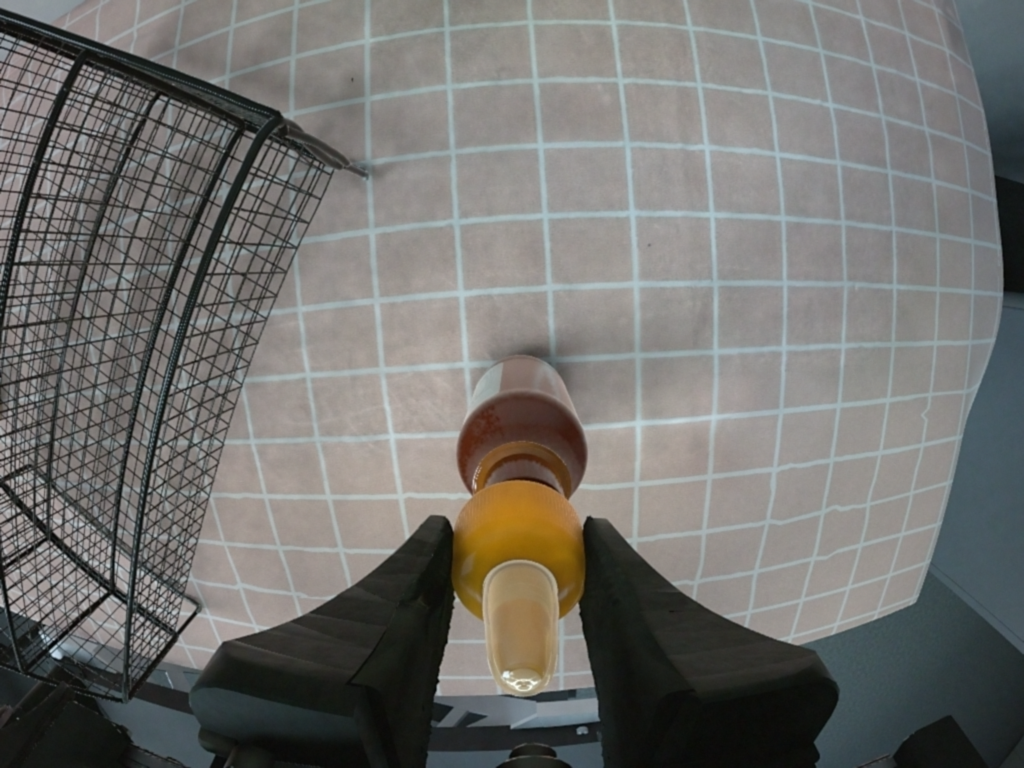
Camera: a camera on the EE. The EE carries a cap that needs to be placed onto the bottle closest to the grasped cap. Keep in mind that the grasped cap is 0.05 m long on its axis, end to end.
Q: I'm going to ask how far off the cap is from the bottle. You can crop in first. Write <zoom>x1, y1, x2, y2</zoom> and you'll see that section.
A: <zoom>420, 380, 760, 720</zoom>
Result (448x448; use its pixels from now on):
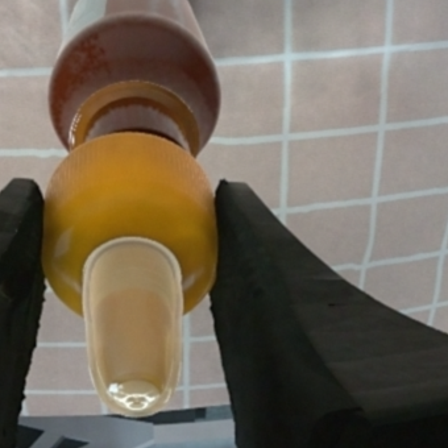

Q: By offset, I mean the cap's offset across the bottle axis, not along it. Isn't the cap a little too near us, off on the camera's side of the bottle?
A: Yes

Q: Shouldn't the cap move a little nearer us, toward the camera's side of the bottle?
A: No

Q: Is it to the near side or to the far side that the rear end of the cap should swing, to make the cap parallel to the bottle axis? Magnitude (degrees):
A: Far side, 0.5°

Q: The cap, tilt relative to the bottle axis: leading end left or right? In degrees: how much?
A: Right, 0.2°
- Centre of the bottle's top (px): (136, 179)
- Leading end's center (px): (129, 207)
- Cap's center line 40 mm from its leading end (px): (128, 350)
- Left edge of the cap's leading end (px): (44, 208)
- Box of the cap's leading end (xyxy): [44, 131, 213, 275]
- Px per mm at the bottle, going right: 4.7
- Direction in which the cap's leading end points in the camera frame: [0.01, -0.21, 0.98]
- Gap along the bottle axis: 17 mm
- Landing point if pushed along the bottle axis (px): (128, 168)
